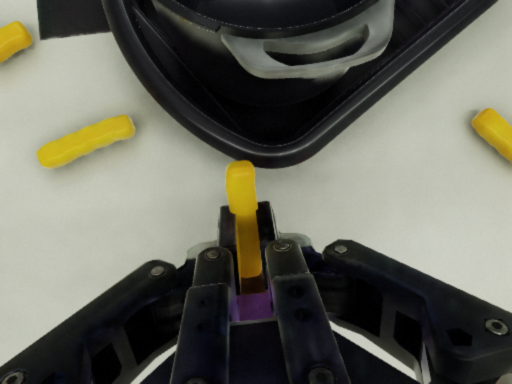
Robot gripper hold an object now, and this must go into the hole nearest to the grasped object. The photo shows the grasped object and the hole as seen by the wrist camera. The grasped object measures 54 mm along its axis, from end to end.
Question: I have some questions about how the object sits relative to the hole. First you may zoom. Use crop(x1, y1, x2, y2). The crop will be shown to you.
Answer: crop(180, 170, 310, 300)
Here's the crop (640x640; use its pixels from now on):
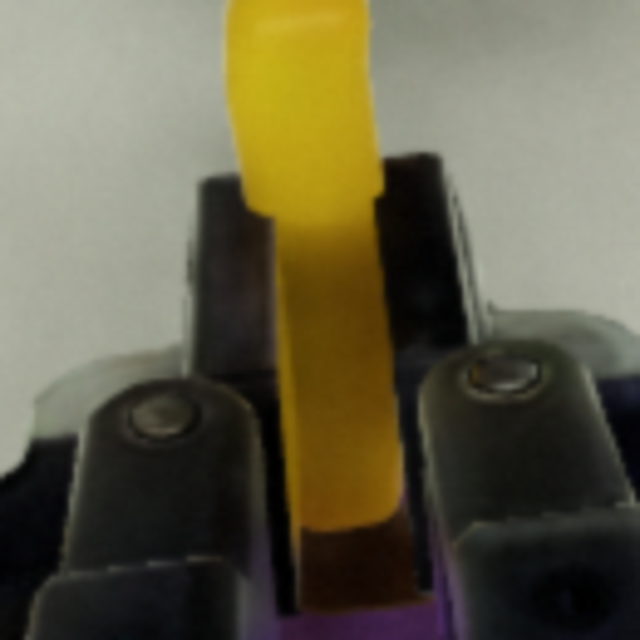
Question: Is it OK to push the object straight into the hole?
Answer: No. Shift the object 2 mm right and 4 mm towards the camera. Then push it straight in.
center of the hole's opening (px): (366, 557)
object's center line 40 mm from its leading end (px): (305, 120)
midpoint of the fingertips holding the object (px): (325, 264)
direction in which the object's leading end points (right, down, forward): [0.07, 0.91, 0.42]
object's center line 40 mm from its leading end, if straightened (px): (307, 119)
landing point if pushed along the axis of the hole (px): (345, 530)
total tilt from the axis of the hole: 0°
